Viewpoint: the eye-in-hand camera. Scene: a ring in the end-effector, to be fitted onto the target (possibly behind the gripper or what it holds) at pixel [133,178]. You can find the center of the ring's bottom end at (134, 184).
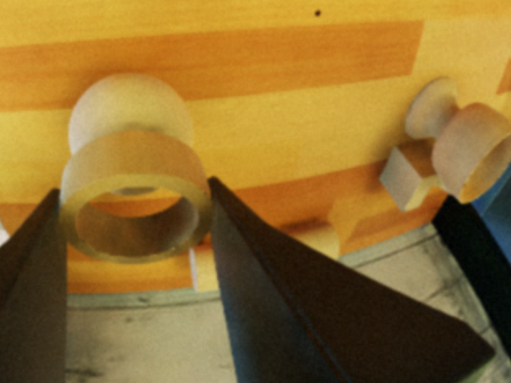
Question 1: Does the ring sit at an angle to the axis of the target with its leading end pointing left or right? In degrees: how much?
1° left

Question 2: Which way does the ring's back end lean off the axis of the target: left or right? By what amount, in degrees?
1° right

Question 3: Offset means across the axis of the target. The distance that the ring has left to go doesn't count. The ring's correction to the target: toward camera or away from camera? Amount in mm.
Toward camera, 2.1 mm.

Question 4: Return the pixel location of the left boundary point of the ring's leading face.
(63, 186)

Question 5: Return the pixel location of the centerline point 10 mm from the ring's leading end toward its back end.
(135, 210)

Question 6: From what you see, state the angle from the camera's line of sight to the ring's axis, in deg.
48

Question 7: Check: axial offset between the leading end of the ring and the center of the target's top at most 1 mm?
Yes

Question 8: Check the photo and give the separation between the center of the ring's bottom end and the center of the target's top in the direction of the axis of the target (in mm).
0.3

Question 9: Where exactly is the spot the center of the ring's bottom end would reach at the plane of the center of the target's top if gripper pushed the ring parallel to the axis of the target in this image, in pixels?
(134, 183)
